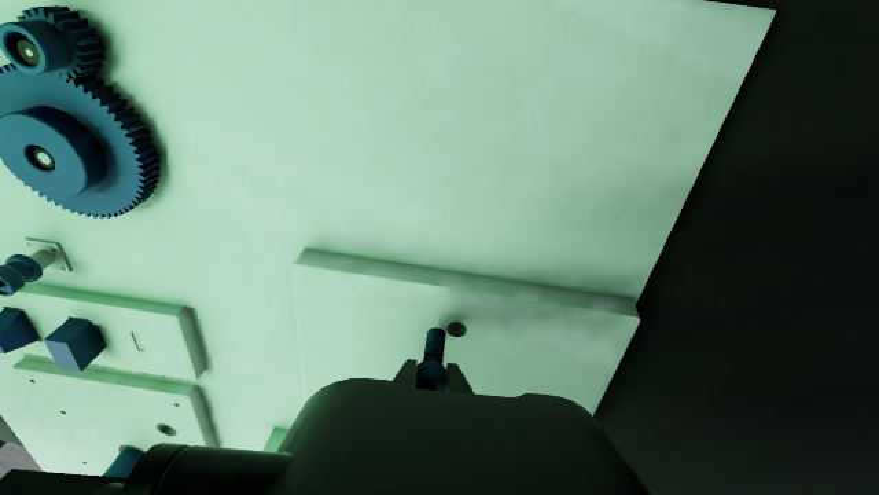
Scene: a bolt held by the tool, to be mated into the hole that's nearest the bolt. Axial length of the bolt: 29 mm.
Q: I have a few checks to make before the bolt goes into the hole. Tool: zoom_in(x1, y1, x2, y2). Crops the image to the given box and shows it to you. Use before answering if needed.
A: zoom_in(380, 280, 520, 420)
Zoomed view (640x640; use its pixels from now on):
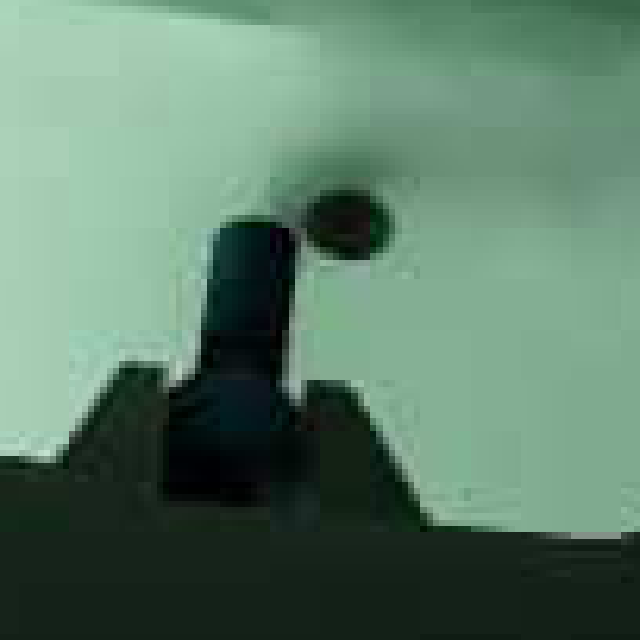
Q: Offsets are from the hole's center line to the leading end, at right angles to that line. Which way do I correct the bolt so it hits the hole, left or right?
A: right
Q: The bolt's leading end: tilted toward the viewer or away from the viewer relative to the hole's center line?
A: toward
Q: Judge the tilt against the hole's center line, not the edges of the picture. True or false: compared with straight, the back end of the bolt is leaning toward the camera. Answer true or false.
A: false
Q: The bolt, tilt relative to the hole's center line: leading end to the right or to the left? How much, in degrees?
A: 0°
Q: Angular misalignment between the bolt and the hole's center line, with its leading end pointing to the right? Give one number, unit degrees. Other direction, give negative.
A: 0
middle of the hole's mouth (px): (348, 226)
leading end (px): (256, 242)
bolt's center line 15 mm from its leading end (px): (238, 367)
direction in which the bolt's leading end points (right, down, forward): [0.10, -0.58, 0.81]
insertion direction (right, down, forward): [0.11, -0.54, 0.83]
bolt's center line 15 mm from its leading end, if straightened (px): (238, 361)
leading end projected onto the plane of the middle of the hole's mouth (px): (261, 213)
